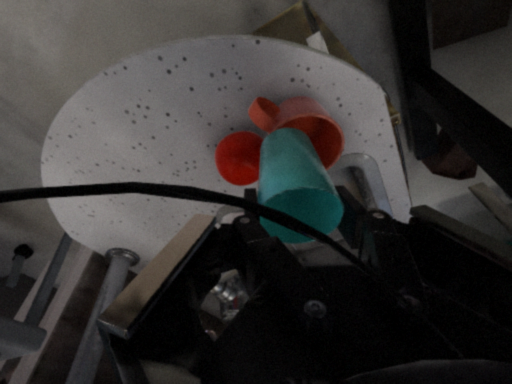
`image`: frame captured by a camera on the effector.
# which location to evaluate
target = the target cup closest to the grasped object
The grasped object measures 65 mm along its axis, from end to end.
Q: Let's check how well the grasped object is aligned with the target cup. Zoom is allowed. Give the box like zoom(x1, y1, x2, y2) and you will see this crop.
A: zoom(160, 40, 390, 270)
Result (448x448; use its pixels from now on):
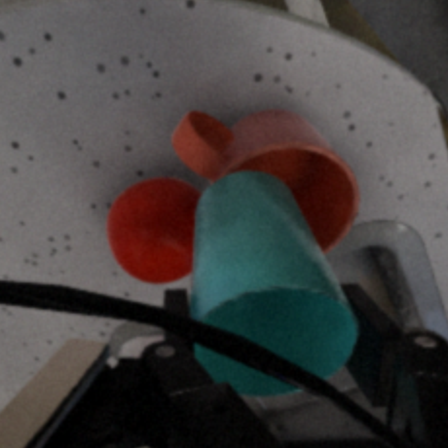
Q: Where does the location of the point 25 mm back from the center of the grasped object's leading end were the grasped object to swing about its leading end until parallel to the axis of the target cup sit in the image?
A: (251, 256)
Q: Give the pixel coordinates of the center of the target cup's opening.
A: (281, 213)
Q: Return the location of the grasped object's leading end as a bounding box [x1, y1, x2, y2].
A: [195, 169, 294, 250]
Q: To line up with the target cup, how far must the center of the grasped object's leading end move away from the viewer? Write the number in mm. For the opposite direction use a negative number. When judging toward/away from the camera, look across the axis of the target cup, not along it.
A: 6.4
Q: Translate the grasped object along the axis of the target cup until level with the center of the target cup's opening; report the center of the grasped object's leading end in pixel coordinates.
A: (244, 207)
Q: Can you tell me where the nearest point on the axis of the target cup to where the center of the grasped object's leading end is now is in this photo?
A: (283, 218)
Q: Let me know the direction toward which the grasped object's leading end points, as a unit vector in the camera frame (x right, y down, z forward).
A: [-0.04, -0.70, 0.71]
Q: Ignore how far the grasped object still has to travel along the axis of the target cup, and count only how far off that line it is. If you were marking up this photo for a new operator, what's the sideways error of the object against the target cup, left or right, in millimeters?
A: Left, 13.4 mm
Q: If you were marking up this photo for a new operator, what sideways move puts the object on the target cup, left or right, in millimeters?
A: Right, 13.4 mm
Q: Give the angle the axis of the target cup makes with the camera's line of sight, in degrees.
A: 37.3 degrees
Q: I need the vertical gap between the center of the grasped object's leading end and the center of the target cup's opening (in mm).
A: 3.0 mm
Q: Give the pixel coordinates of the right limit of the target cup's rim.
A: (354, 197)
